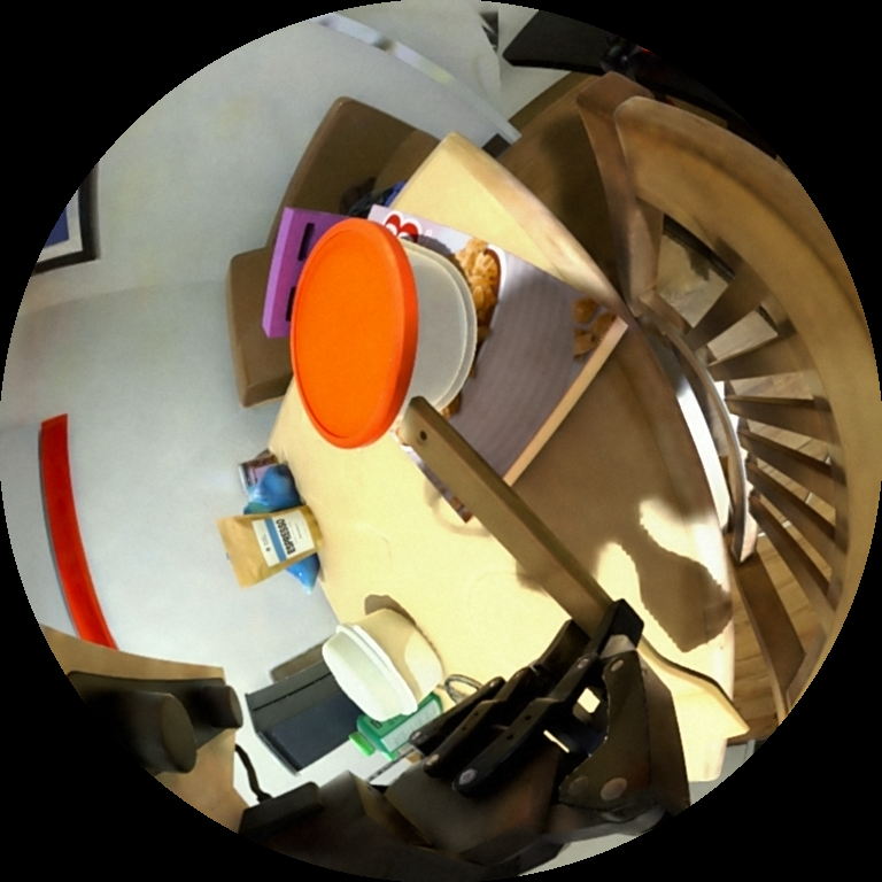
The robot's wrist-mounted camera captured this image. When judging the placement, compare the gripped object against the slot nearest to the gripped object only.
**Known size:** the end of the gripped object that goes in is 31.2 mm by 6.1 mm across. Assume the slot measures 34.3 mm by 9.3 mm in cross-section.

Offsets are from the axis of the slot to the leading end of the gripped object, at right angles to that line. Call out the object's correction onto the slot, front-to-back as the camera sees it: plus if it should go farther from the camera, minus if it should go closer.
-5 mm
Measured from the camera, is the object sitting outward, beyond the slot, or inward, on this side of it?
Outward
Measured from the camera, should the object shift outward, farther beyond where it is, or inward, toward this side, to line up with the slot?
Inward
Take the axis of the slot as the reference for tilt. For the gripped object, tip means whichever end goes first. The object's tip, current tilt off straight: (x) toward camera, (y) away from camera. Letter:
x
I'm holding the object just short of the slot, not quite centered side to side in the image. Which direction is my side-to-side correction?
Leftward.
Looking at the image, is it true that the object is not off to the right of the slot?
No
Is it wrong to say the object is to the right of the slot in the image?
No
